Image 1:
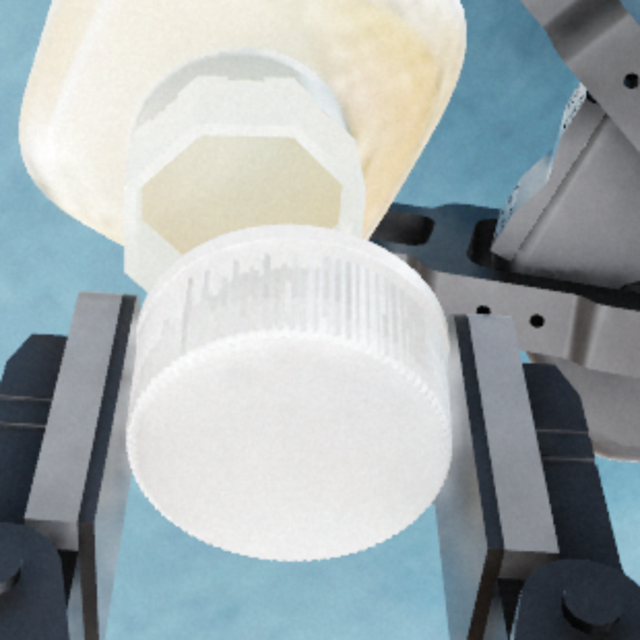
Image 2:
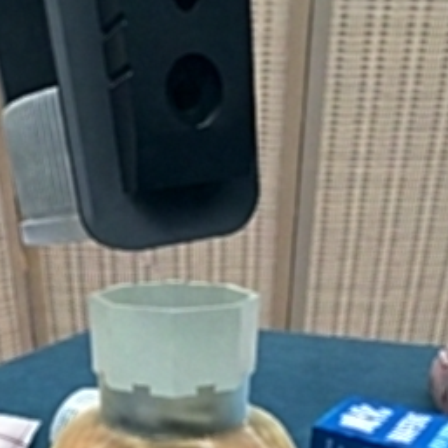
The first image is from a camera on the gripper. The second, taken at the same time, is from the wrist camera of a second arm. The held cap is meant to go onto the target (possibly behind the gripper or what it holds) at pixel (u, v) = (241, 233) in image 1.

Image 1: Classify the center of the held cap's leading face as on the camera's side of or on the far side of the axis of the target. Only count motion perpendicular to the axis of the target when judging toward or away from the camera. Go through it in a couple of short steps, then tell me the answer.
Image 1: leading end at (290, 349), target at (241, 233)
Image 2: leading end at (138, 226), target at (173, 293)
Let g be the gap along the axis, d the offset away from image 1's camera, and s the offset to the right in image 1
s ≈ 5.2 mm
In image 1 it looks 13.7 mm out along the axis: 0.5 g + 0.87 d - 0.03 s = 13.7
In image 2 it looks 10.4 mm out along the axis: 0.99 g - 0.08 d - 0.15 s = 10.4
Solving: g = 12.0 mm, d = 9.0 mm
So: Far side
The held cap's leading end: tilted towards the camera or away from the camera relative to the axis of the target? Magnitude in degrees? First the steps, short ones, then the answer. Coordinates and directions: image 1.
Leading end at (290, 349)
10 mm back along its center line: (288, 408)
If it were straight, that would be at (294, 400)
The difference has a component of 8.2 px away from the camera
At about 7.17 px/mm, that's 8.2 / 7.17 = 1.1 mm
Its back end leans asin(1.1 / 10) = 6° that way, so its leading end points towards the camera
So: 6° towards
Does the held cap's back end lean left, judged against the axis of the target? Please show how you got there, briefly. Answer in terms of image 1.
Leading end at (290, 349)
10 mm back along its center line: (288, 408)
If it were straight, that would be at (294, 400)
The difference has a component of 5.9 px left
At about 8.95 px/mm, that's 5.9 / 8.95 = 0.7 mm
Its back end leans asin(0.7 / 10) = 4° that way, so its leading end points right
So: Yes
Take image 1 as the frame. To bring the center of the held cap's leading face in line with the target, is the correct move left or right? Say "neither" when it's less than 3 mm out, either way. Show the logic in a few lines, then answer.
Leading end at (290, 349), target at (241, 233)
Gap along the axis ≈ 12.0 mm
Pushed straight on, it lands at (286, 295)
Its miss has a component of 42.2 px right
Scale that way ≈ 8.07 px/mm
Offset = 42.2 / 8.07 = 5.2 mm
So: Left
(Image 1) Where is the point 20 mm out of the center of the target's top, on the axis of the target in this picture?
(243, 324)
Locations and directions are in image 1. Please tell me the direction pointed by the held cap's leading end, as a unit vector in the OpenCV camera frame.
[0.07, -0.62, 0.78]
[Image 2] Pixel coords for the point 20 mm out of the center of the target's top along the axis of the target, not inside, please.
(174, 170)
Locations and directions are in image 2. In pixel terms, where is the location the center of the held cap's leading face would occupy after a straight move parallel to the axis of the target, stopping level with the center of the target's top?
(140, 302)
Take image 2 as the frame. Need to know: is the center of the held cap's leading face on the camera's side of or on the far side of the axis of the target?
Camera's side
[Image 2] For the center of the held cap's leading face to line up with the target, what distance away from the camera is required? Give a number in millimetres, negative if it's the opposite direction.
8.7
